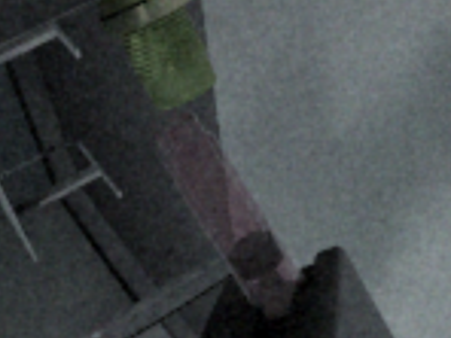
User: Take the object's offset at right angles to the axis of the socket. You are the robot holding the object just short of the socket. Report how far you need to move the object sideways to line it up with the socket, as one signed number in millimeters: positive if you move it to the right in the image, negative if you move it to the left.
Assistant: +3.1 mm

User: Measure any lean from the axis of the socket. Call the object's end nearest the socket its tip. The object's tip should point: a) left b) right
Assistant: b
